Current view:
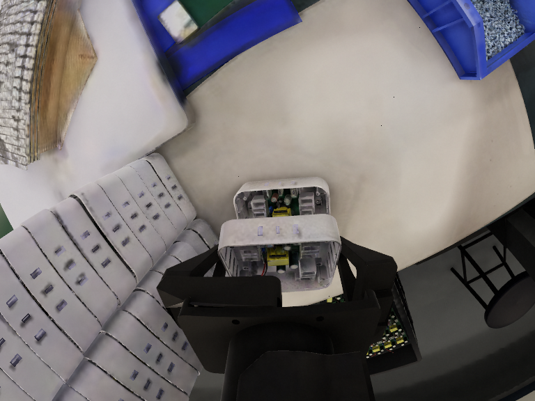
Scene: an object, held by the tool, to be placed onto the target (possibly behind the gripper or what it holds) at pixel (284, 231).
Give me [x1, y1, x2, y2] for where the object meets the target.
[180, 150, 400, 370]
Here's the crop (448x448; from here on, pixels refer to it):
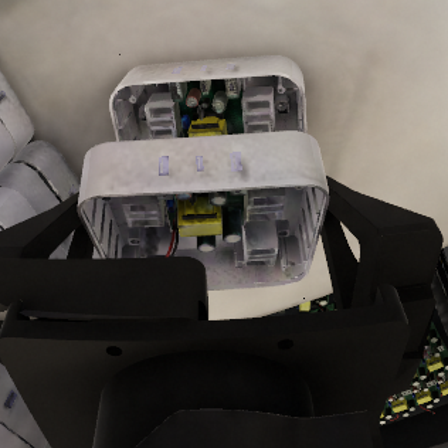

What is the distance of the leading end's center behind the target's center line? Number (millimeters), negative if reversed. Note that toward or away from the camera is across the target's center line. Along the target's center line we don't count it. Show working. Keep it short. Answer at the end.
Leading end at [205, 201], target at [212, 166]
Gap along the axis ≈ 29.9 mm
Pushed straight on, it lands at [214, 166]
Its miss has a component of 0.7 px toward the viewer
Scale that way ≈ 1.72 px/mm
Offset = 0.7 / 1.72 = 0.4 mm
So: -0.4

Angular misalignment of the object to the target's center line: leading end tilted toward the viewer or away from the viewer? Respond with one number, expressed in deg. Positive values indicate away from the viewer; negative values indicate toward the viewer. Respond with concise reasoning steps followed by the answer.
Leading end at [205, 201]
20 mm back along its center line: [207, 241]
If it were straight, that would be at [198, 228]
The difference has a component of 12.8 px away from the viewer
At about 1.82 px/mm, that's 12.8 / 1.82 = 7.0 mm
Its back end leans asin(7.0 / 20) = 20° that way, so its leading end points toward the viewer
So: -20

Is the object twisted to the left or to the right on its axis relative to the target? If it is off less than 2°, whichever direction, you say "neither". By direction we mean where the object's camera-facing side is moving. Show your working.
Across its leading end, its midline runs from [102, 205] to [309, 193]
Matched to the target, that would run from [105, 210] to [310, 188]
So it's rolled about 6° to the right
So: Right

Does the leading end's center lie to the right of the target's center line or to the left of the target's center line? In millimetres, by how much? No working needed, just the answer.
Right, 0.8 mm

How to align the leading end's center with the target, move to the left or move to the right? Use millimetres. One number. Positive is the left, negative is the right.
0.8

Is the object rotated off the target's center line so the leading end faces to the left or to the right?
Left

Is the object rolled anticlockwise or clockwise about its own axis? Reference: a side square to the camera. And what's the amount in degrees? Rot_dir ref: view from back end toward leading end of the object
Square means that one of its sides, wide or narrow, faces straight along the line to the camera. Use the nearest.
Anticlockwise, 2°
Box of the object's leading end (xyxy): [77, 127, 322, 251]
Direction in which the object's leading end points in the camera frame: [0.00, -0.74, 0.67]
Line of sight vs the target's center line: 33°
